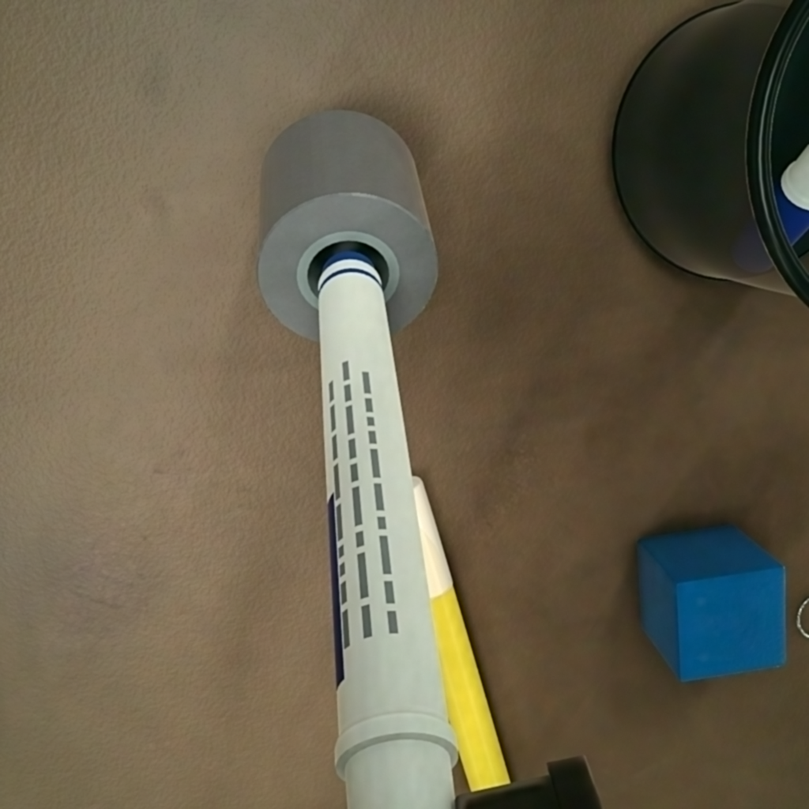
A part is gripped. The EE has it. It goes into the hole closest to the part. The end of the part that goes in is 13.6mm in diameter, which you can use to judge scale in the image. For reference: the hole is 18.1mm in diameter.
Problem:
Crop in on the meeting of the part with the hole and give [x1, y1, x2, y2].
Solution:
[210, 160, 470, 420]
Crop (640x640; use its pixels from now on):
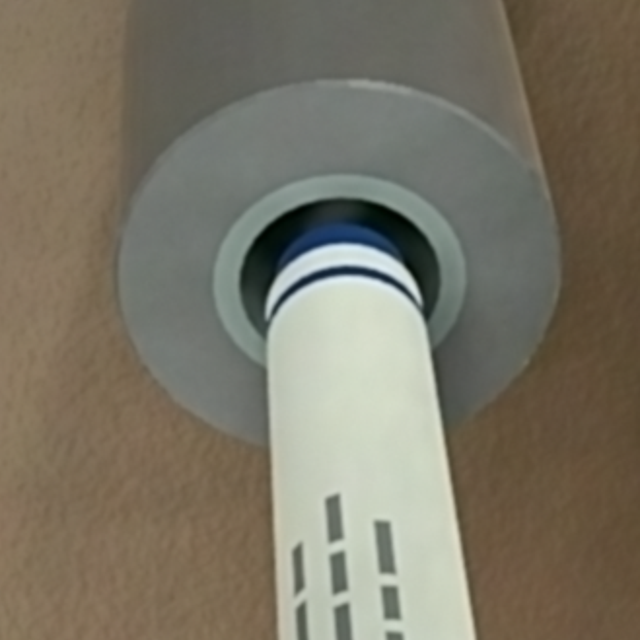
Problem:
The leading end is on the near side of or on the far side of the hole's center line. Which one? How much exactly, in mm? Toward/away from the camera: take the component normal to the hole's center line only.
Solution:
2.5 mm to the near side
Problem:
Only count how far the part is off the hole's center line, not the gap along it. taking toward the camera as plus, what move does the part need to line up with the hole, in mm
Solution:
-2.5 mm
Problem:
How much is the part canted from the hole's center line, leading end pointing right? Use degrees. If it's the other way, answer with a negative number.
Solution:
0
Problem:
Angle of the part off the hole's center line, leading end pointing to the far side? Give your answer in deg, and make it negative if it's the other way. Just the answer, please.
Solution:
1
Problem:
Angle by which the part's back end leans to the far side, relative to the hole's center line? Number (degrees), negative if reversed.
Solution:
-1
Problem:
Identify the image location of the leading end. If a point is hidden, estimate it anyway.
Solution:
(340, 277)
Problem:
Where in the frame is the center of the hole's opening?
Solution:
(340, 284)
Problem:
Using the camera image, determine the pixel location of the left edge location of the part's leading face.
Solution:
(275, 283)
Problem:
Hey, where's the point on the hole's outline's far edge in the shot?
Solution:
(348, 366)
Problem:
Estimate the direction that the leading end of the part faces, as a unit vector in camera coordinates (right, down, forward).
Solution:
[-0.10, -0.67, 0.74]
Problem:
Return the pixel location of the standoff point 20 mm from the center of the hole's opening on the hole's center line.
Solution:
(354, 422)
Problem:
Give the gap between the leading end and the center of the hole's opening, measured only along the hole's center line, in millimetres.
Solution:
2.6
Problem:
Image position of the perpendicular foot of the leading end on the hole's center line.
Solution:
(342, 301)
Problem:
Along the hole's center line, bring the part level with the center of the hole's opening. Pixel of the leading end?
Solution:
(339, 261)
